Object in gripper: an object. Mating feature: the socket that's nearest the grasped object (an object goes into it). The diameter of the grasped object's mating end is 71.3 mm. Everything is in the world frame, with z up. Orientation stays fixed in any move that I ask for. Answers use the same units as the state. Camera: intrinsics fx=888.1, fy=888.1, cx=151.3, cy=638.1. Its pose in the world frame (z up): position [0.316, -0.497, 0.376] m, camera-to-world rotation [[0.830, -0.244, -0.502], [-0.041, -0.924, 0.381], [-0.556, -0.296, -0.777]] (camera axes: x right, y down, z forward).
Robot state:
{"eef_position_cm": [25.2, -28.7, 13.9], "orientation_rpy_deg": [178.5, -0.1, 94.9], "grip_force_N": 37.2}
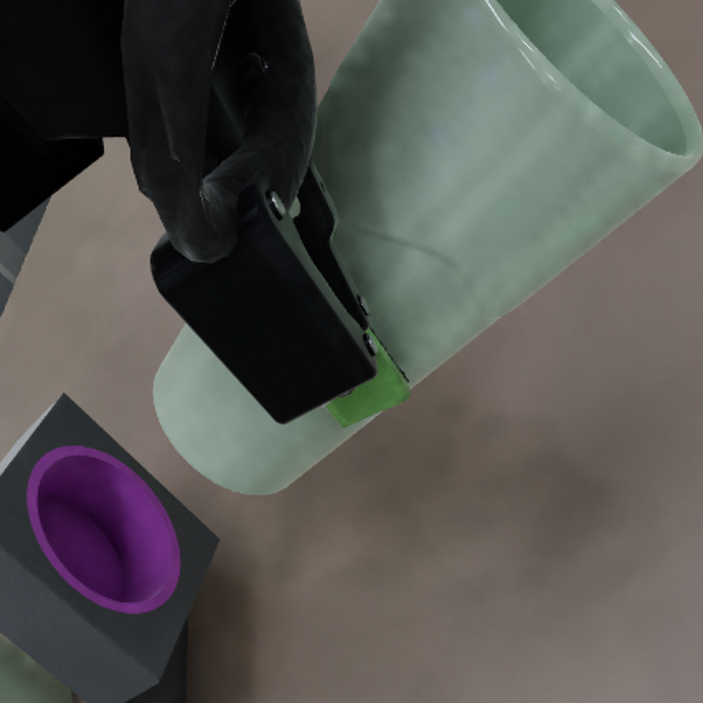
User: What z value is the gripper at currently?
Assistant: 13.9
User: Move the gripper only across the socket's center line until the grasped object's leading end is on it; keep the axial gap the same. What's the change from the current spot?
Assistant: [0.0, -0.6, 0.3]
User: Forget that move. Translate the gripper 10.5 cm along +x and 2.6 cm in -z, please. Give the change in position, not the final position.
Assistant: [10.5, 0.0, -2.6]
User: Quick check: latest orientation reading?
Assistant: [178.5, -0.1, 94.9]
